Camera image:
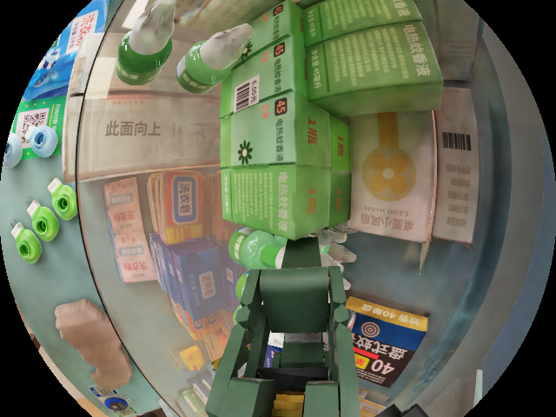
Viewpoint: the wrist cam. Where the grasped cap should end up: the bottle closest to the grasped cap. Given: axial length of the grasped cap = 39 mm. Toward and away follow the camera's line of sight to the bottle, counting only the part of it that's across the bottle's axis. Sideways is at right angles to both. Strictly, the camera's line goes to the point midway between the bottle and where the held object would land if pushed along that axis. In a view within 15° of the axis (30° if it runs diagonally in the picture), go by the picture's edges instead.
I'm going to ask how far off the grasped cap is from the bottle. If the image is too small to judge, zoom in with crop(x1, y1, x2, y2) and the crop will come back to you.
crop(230, 210, 330, 310)
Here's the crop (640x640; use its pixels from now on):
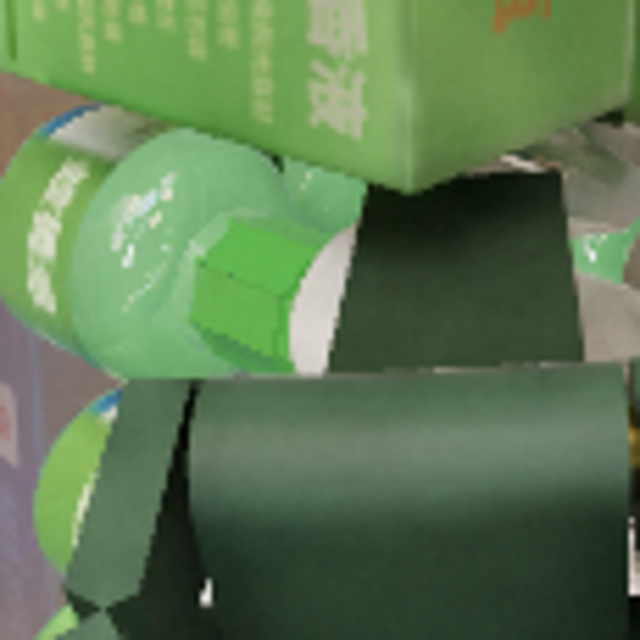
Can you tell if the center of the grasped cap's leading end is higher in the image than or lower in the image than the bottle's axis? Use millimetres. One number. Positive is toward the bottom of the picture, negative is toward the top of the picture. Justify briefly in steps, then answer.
Leading end at [373, 305], bottle at [326, 319]
Gap along the axis ≈ 6.4 mm
Pushed straight on, it lands at [337, 292]
Its miss has a component of 28.7 px toward the top of the picture
Scale that way ≈ 7.4 px/mm
Offset = 28.7 / 7.4 = 3.9 mm
Final answer: -3.9
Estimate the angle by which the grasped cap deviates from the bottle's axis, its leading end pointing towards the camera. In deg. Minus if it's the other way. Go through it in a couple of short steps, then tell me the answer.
Leading end at [373, 305]
10 mm back along its center line: [422, 335]
If it were straight, that would be at [433, 327]
The difference has a component of 6.2 px nearer to the camera
At about 4.29 px/mm, that's 6.2 / 4.29 = 1.4 mm
Its tail end leans asin(1.4 / 10) = 8° that way, so its leading end points further from the camera
Final answer: -8
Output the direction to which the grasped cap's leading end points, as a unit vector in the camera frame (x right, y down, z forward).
[-0.58, -0.18, 0.79]
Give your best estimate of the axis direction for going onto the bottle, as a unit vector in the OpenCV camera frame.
[-0.73, -0.12, 0.68]
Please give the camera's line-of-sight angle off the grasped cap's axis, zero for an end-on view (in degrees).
46
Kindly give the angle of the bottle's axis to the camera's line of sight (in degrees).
53
